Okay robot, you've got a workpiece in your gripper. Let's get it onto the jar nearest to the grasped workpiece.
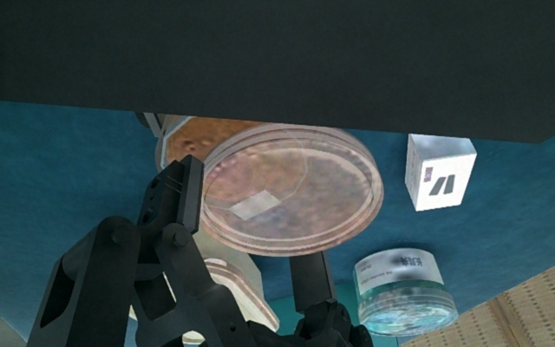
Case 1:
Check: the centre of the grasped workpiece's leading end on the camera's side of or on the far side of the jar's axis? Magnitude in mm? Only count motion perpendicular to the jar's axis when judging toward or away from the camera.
Camera's side, 7.0 mm
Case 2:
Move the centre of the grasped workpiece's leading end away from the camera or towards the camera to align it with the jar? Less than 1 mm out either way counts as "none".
Away
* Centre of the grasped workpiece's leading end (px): [287, 191]
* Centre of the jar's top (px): [235, 168]
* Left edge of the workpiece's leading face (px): [196, 191]
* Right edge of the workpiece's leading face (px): [374, 192]
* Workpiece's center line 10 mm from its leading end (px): [288, 208]
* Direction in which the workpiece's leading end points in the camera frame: [-0.05, -0.73, 0.68]
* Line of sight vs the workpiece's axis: 50 degrees
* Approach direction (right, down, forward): [-0.01, -0.74, 0.68]
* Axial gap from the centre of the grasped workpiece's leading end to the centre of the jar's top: 20.7 mm
